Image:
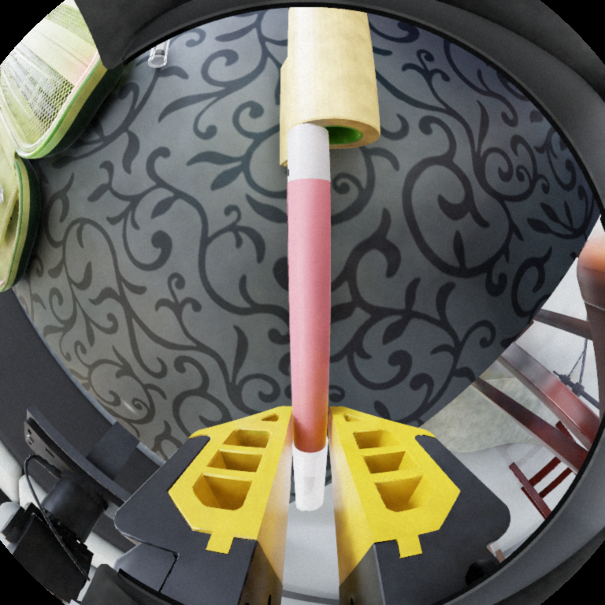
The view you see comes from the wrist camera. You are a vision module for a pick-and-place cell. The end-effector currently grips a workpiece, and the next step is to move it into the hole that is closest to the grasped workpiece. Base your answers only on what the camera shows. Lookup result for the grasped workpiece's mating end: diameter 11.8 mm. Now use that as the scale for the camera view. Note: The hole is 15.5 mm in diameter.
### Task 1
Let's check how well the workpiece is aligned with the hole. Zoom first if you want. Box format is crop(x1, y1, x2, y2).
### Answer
crop(230, 80, 430, 280)
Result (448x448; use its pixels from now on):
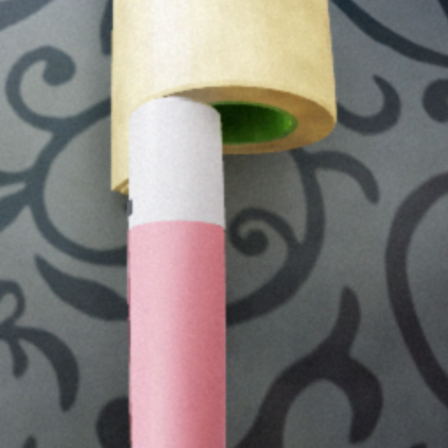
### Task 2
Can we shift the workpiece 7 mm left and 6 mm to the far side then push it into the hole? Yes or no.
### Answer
No. That move goes the wrong way. Move the workpiece 7 mm right and 6 mm to the far side. Then push it straight in.
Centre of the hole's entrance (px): (232, 125)
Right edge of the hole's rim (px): (290, 127)
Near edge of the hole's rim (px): (234, 103)
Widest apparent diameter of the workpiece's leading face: 91 px
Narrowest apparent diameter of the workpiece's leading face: 34 px
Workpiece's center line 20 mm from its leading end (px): (177, 262)
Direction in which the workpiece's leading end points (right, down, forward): [-0.01, -0.97, -0.24]
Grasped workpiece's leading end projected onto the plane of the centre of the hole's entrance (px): (175, 109)
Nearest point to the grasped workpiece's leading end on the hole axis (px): (232, 126)
